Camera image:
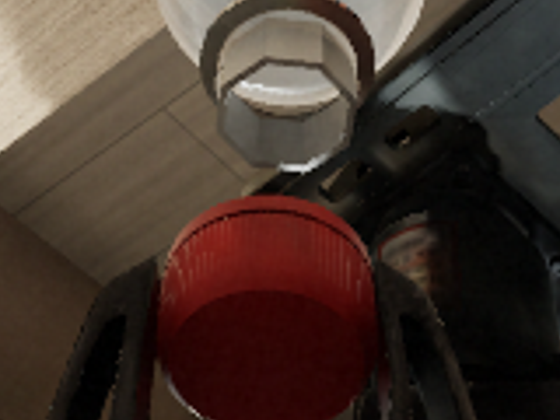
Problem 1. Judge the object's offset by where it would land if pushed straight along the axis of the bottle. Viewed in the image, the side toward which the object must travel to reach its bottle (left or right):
Right
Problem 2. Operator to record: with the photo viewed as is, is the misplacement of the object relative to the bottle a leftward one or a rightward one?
Leftward
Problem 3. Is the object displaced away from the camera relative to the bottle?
Yes
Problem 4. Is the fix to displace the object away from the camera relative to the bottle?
No
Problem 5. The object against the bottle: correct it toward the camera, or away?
toward the camera
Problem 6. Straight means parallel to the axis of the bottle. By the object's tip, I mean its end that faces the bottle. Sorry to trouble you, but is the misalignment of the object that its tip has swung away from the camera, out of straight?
Yes
